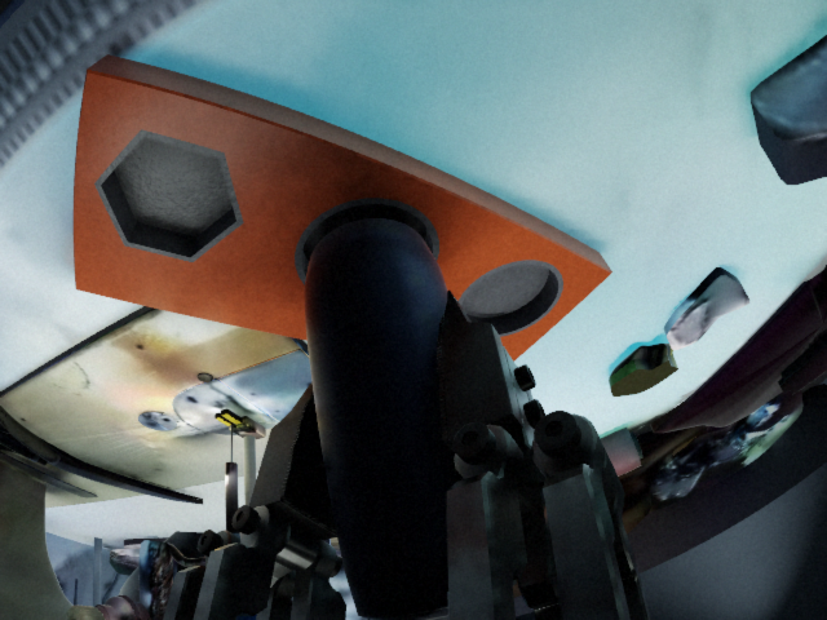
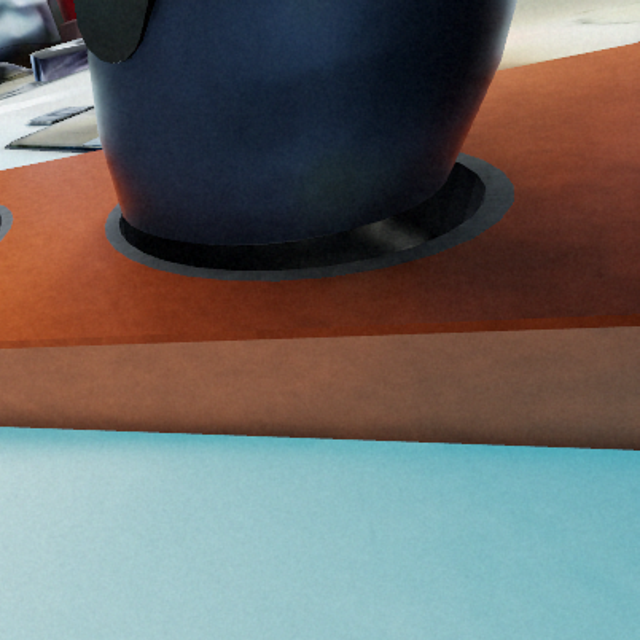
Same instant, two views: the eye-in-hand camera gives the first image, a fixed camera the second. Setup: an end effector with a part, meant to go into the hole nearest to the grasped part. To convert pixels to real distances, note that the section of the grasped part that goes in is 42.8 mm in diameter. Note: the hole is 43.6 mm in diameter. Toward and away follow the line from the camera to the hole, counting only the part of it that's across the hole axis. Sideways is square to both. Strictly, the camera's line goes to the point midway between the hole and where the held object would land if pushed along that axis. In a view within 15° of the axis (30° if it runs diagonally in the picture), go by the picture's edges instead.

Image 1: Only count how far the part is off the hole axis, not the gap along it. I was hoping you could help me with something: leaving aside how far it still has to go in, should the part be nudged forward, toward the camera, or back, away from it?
forward

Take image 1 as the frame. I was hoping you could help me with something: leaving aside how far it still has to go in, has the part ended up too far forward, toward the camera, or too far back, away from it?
back
